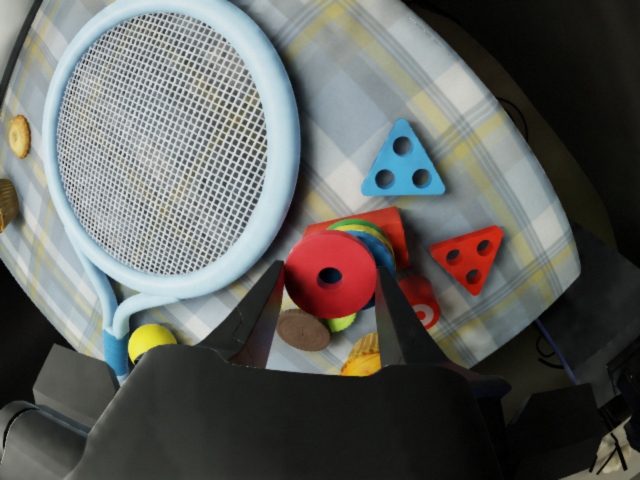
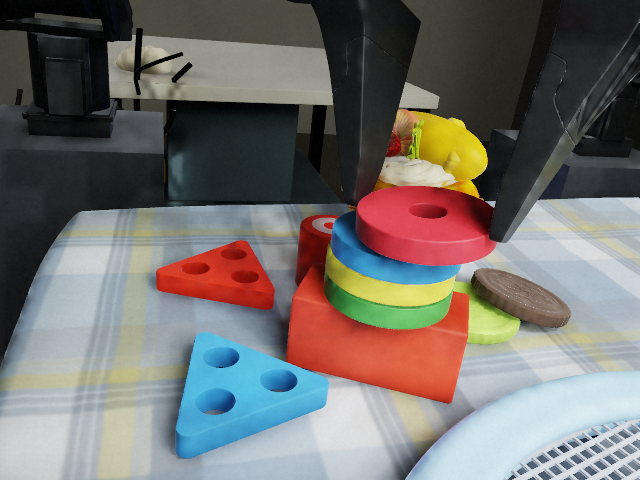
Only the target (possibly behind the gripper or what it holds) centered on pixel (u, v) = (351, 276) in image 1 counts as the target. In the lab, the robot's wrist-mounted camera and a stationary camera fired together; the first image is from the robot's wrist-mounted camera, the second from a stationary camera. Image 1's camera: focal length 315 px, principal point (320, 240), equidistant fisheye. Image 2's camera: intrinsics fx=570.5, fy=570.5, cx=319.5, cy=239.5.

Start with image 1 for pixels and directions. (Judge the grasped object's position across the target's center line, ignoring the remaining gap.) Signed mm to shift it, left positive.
-10.3 mm
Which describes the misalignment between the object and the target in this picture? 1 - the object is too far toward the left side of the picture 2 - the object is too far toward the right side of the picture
1
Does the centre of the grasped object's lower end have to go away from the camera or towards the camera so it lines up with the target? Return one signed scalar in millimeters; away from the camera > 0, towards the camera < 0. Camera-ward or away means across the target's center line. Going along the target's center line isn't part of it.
3.1
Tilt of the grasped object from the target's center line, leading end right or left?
left
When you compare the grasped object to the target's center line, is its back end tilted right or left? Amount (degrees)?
2.9° right
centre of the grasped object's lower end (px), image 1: (330, 272)
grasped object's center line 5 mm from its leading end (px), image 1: (330, 276)
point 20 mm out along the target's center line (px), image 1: (349, 298)
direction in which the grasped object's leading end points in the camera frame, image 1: [0.07, -0.33, 0.94]
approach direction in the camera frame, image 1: [0.12, -0.39, 0.91]
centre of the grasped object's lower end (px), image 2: (425, 233)
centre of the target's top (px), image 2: (398, 232)
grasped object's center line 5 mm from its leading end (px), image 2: (426, 218)
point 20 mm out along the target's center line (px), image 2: (409, 174)
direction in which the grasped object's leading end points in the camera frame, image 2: [-0.02, 0.90, 0.44]
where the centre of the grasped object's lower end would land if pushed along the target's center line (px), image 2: (422, 244)
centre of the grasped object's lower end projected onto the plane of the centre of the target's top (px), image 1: (331, 268)
